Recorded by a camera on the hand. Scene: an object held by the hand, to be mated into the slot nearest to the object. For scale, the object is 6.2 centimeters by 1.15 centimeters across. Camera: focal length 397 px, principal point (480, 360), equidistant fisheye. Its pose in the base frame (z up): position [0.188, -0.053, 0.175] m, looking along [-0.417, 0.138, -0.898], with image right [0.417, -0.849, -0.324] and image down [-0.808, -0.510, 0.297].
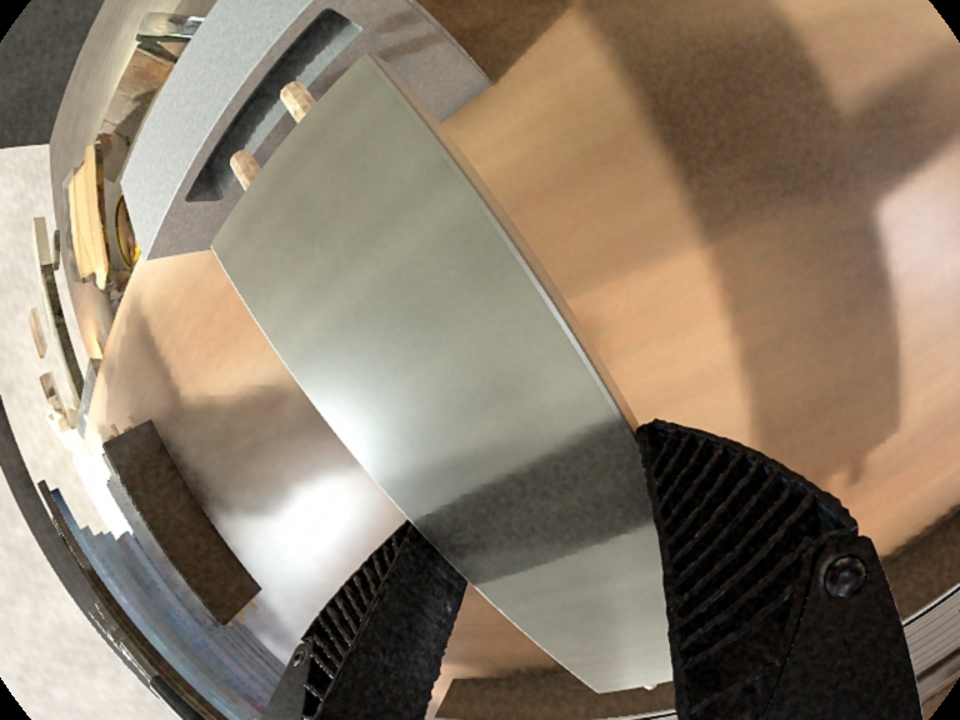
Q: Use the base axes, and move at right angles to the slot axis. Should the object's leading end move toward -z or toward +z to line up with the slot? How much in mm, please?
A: 2.9 mm -z
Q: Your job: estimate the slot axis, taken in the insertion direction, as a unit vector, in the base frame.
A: [0.49, 0.87, 0.00]
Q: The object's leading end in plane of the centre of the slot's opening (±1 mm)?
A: No
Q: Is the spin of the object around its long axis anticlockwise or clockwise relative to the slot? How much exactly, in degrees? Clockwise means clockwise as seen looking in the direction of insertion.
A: 1 deg clockwise
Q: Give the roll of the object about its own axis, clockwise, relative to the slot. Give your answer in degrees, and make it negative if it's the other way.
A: 1
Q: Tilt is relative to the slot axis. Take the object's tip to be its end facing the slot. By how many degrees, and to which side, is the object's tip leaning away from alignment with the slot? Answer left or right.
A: 4 degrees, left
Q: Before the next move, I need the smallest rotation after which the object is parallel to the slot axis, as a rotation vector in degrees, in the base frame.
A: [-5, 3, 0]
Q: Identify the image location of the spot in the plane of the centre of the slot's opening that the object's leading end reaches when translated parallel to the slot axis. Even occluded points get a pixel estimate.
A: (254, 108)
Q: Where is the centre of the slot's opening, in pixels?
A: (259, 116)
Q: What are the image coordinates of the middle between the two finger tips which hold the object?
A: (541, 501)
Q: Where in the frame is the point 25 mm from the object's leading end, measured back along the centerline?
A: (311, 198)
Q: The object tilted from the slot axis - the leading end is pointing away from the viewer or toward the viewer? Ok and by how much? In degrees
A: 5 deg toward
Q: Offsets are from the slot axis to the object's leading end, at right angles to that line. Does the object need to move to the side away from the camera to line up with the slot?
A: Yes
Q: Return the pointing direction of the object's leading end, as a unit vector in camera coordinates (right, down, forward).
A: [-0.57, -0.80, -0.17]
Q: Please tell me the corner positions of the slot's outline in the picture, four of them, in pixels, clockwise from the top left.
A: (326, 6), (364, 28), (221, 200), (183, 202)
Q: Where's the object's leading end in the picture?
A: (262, 123)
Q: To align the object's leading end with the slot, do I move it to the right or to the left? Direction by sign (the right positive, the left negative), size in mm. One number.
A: 0.2
